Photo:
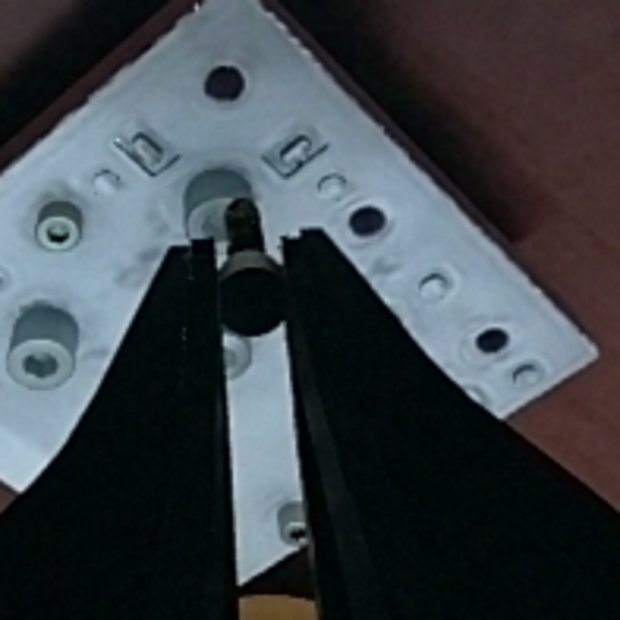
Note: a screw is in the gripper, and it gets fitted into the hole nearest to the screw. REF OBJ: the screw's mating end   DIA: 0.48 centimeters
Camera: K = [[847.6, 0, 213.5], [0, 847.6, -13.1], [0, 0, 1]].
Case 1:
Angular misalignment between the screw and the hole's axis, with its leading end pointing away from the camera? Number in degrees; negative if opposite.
+14
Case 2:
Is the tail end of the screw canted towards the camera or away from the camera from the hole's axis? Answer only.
towards
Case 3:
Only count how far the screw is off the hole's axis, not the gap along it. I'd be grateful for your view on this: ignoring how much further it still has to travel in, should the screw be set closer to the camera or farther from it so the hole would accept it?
closer
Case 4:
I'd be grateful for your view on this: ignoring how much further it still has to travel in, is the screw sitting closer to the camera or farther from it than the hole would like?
farther
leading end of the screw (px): (241, 210)
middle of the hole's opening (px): (224, 84)
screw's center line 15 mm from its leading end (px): (247, 261)
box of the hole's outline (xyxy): [204, 67, 243, 101]
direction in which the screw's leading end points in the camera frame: [-0.02, -0.15, 0.99]
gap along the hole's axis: 29.9 mm
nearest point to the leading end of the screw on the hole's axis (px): (236, 191)
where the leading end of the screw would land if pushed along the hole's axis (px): (228, 101)
